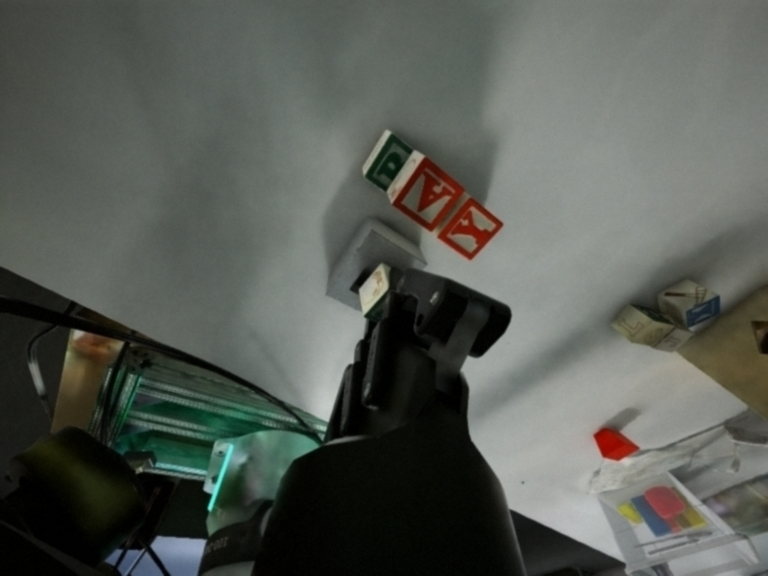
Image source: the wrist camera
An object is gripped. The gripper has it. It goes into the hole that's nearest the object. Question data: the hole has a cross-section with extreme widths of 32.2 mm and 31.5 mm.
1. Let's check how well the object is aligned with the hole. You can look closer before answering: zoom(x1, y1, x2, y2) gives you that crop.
zoom(320, 200, 450, 330)
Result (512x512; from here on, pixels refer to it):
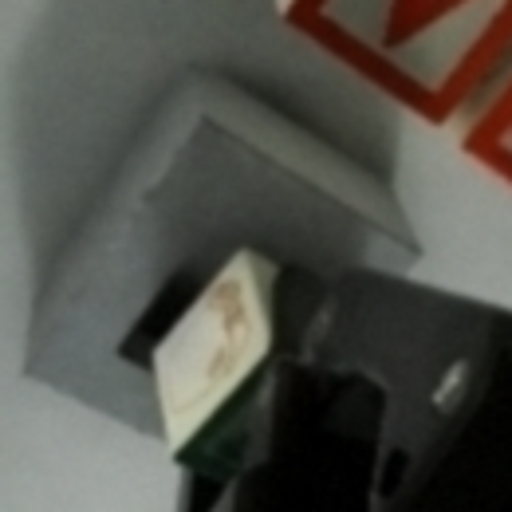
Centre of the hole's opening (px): [224, 332]
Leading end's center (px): [255, 331]
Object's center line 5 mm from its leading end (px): [260, 347]
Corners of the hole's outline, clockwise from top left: [200, 233], [335, 310], [245, 420], [113, 353]
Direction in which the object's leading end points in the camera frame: [-0.19, -0.61, 0.77]
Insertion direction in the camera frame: [-0.09, -0.54, 0.84]
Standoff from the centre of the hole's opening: 2.8 mm
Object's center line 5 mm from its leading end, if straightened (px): [257, 345]
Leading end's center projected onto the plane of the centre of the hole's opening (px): [253, 324]
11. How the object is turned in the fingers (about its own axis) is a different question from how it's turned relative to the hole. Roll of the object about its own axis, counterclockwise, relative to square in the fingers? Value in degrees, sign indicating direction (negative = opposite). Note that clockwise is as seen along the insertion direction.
-11
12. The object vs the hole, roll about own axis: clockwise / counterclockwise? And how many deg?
3 deg clockwise
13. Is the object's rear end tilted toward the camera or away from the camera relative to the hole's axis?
Away
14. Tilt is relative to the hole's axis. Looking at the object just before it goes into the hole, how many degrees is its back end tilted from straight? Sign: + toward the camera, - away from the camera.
-6°
